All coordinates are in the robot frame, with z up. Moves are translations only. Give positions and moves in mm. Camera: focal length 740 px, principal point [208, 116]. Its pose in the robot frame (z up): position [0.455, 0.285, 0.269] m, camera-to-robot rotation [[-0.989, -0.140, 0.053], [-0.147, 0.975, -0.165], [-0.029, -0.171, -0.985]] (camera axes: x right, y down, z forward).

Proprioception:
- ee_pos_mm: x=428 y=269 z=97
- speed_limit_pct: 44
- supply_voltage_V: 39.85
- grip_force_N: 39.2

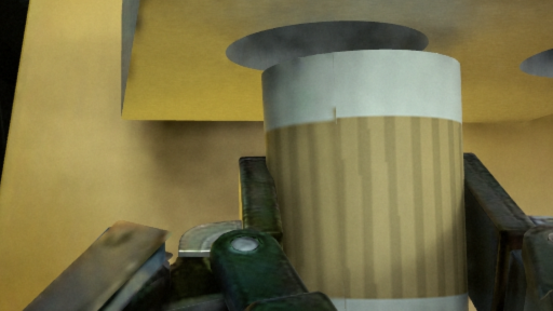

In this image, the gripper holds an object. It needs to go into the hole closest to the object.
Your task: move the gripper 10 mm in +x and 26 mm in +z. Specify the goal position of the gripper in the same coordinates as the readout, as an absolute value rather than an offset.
x=438 y=269 z=123
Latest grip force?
39.2 N
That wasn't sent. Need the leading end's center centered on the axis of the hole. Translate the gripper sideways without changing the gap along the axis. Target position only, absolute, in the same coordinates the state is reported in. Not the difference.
x=435 y=270 z=98
